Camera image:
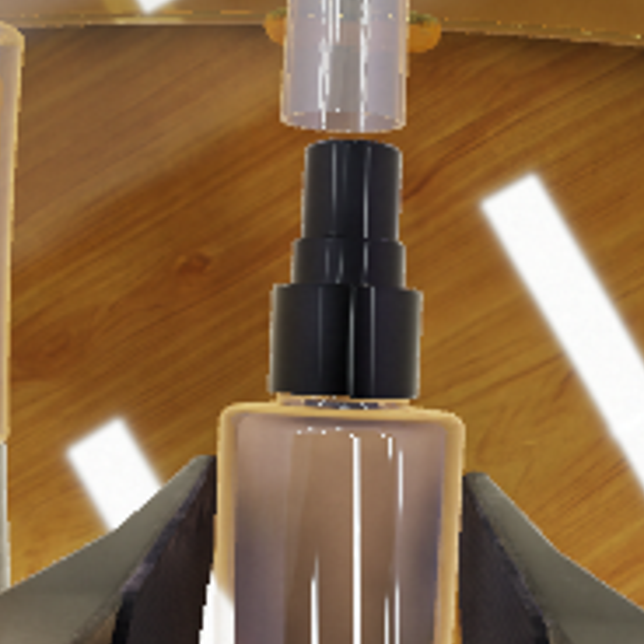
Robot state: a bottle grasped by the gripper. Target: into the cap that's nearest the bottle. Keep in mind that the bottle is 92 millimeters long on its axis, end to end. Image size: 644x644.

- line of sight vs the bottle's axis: 78°
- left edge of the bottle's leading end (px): x=305, y=146
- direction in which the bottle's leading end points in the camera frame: [0.04, -1.00, 0.00]
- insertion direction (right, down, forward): [0.04, -1.00, -0.08]
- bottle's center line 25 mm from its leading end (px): x=346, y=311
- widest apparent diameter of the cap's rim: 113 px
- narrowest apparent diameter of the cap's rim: 19 px
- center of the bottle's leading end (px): x=353, y=148
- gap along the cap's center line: 4 mm
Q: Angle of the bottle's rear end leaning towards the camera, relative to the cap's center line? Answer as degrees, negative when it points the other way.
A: 4
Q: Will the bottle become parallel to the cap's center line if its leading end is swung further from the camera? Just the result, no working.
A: no
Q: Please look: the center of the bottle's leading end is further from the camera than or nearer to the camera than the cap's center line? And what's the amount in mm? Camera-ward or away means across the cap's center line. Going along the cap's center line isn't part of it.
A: Hard to tell from this view: probably between 14 mm nearer and 0 mm. I'd look again from closer, or from another side.
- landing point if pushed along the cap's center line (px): x=354, y=120
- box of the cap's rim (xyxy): [286, 112, 399, 131]
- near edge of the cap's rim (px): x=342, y=112
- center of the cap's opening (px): x=342, y=122
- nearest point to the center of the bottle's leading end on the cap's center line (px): x=341, y=149
